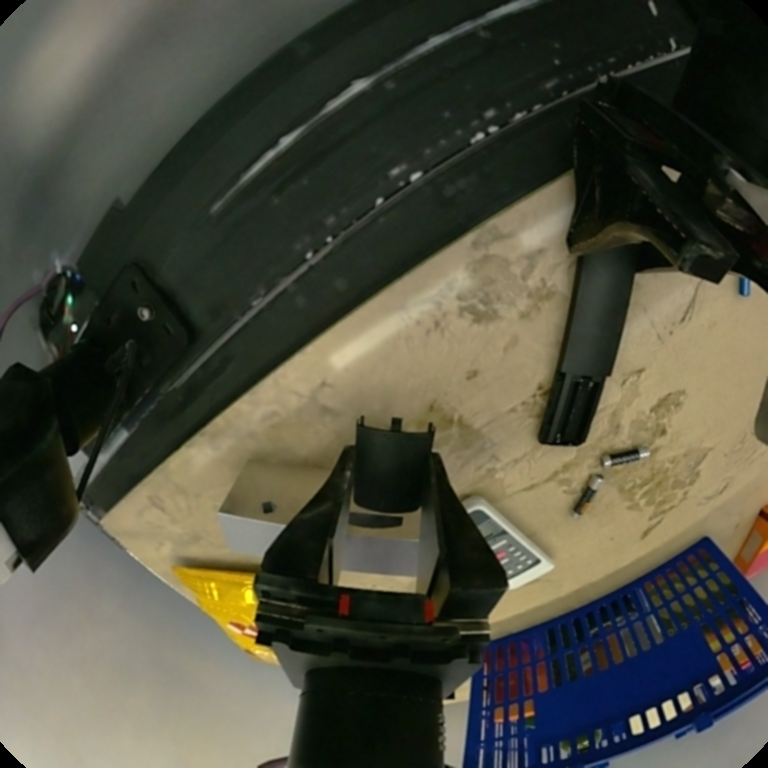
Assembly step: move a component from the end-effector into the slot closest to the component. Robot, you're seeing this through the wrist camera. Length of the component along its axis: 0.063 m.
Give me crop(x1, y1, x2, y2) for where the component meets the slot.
crop(260, 330, 500, 570)
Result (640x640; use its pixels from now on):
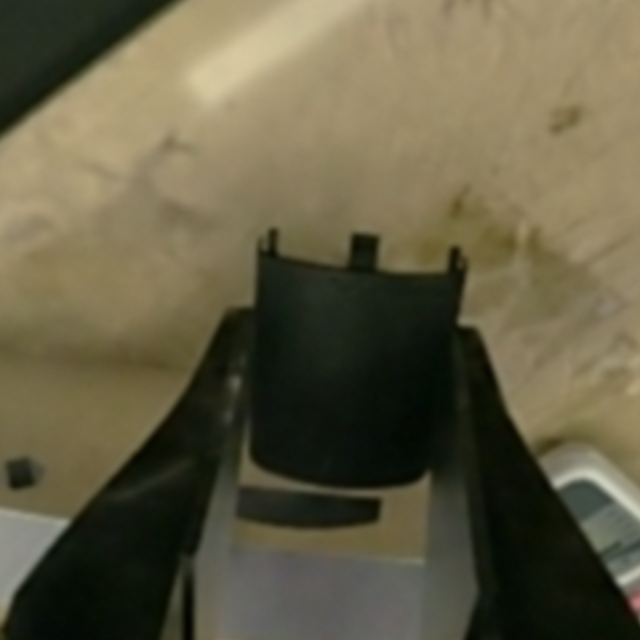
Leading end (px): (336, 479)
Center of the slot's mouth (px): (290, 508)
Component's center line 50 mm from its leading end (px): (359, 288)
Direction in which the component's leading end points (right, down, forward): [-0.08, 0.89, 0.45]
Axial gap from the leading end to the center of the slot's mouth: 20.4 mm
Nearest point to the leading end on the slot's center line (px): (294, 446)
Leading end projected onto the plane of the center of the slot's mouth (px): (330, 541)
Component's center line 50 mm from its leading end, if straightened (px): (354, 285)
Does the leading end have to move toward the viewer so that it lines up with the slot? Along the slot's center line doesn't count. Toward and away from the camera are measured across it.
No
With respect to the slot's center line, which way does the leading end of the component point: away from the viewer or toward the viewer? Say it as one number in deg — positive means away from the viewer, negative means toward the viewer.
1
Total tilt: 1°
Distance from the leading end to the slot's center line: 13.2 mm
